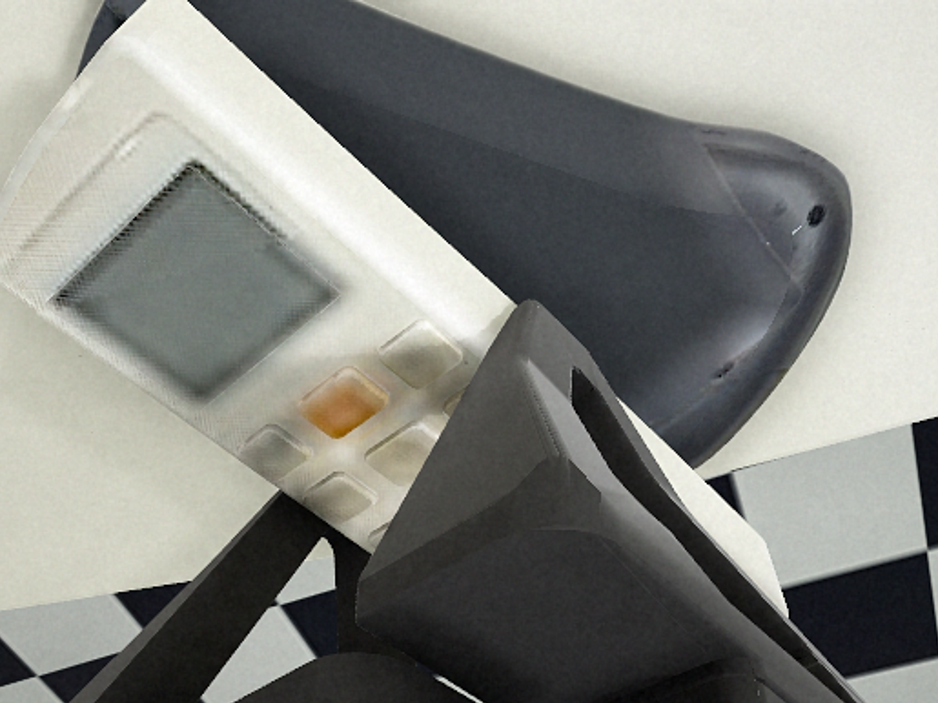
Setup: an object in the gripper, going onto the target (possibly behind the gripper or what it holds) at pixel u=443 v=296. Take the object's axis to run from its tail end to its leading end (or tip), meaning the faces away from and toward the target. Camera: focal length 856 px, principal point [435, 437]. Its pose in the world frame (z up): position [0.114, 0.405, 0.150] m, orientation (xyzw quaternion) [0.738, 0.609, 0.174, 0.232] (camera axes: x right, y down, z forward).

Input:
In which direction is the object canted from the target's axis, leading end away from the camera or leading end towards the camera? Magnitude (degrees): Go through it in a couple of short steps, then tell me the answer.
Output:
Leading end at [438, 394]
10 mm back along its center line: [436, 433]
If it were straight, that would be at [436, 426]
The difference has a component of 7.3 px away from the camera
At about 5.17 px/mm, that's 7.3 / 5.17 = 1.4 mm
Its tail end leans asin(1.4 / 10) = 8° that way, so its leading end points towards the camera
Final answer: towards, 8°
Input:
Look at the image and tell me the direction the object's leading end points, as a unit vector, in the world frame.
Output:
[-0.14, 0.04, -0.99]
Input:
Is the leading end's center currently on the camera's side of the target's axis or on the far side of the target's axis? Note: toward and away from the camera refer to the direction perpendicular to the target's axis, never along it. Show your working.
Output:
Leading end at [438, 394], target at [443, 296]
Gap along the axis ≈ 14.6 mm
Pushed straight on, it lands at [440, 354]
Its miss has a component of 57.8 px away from the camera
Scale that way ≈ 4.98 px/mm
Offset = 57.8 / 4.98 = 11.6 mm
Final answer: far side
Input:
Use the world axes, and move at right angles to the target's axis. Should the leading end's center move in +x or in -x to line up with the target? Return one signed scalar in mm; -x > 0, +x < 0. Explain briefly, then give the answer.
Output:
Move right ≈ 0.1 mm, along [0.23, 0.97, 0.00]
Move away from the camera ≈ -11.6 mm, along [0.97, -0.23, 0.00]
x: 0.1 × 0.23 + -11.6 × 0.97 = -11.2 mm
Final answer: 11.2
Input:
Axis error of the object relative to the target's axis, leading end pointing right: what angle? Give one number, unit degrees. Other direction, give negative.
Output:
0
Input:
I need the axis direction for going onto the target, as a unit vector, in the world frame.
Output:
[0.00, 0.00, -1.00]
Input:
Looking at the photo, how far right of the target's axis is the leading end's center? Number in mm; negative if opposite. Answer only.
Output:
-0.1
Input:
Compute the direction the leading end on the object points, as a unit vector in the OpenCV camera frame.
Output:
[0.04, -0.67, 0.75]
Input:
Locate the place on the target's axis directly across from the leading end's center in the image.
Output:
[441, 333]
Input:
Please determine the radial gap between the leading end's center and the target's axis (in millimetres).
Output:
11.6 mm
